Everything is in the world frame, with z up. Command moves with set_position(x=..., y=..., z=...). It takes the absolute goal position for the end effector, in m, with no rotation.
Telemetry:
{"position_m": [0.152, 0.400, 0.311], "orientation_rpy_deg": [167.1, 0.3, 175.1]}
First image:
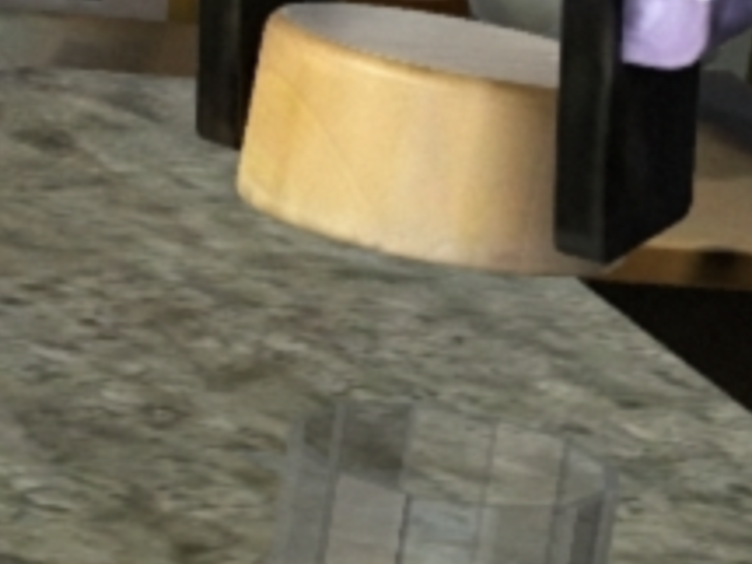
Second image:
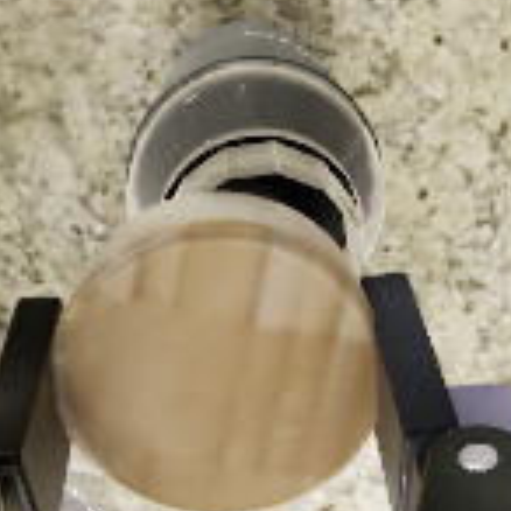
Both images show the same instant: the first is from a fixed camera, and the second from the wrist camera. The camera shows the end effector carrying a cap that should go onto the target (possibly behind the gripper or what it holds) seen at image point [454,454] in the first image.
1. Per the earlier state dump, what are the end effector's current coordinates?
[0.152, 0.400, 0.311]
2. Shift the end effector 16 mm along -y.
set_position(x=0.152, y=0.384, z=0.311)
